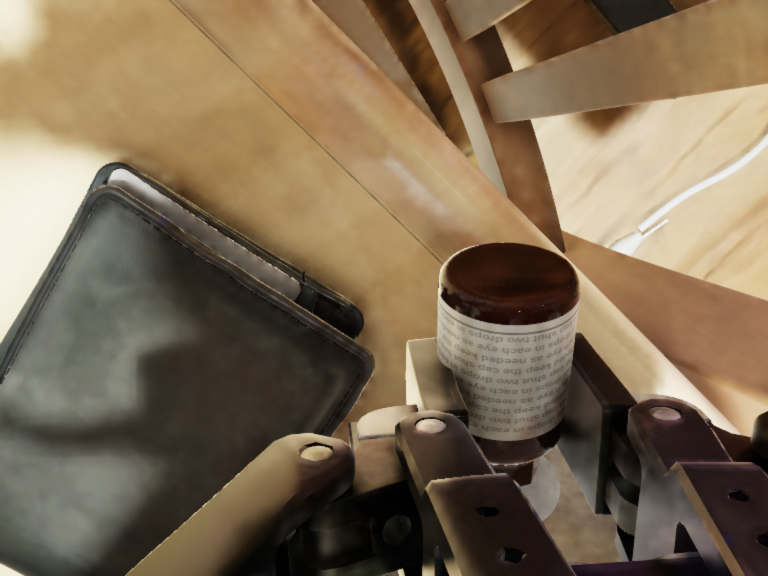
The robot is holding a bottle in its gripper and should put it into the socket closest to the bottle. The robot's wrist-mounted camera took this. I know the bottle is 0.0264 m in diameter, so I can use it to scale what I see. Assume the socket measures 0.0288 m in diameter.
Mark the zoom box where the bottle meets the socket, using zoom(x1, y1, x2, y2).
zoom(270, 156, 690, 576)
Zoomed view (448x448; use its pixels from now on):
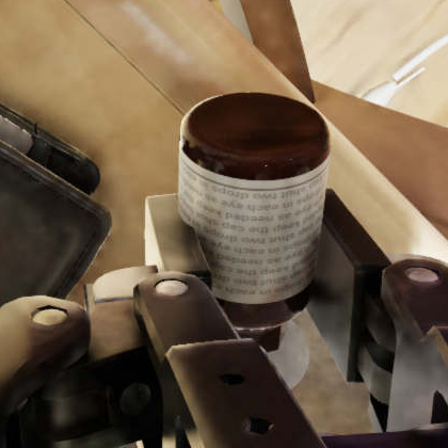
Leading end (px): (241, 326)
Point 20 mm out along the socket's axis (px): (245, 275)
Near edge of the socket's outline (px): (236, 401)
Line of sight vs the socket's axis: 44°
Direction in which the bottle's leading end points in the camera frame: [0.02, 0.87, 0.50]
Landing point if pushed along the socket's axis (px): (239, 359)
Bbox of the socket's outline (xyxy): [171, 299, 309, 401]
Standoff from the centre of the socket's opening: 9 mm
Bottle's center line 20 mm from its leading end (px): (247, 246)
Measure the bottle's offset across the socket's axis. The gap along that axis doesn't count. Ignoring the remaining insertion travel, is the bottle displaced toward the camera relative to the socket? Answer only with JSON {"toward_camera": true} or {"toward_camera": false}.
{"toward_camera": true}
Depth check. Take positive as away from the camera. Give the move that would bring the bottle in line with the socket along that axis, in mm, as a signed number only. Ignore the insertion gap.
+3
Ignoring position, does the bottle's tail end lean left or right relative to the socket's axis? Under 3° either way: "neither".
neither
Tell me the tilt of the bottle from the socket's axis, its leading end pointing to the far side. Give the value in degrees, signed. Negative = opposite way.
-3
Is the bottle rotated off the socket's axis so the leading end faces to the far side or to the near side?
Near side
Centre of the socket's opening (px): (240, 347)
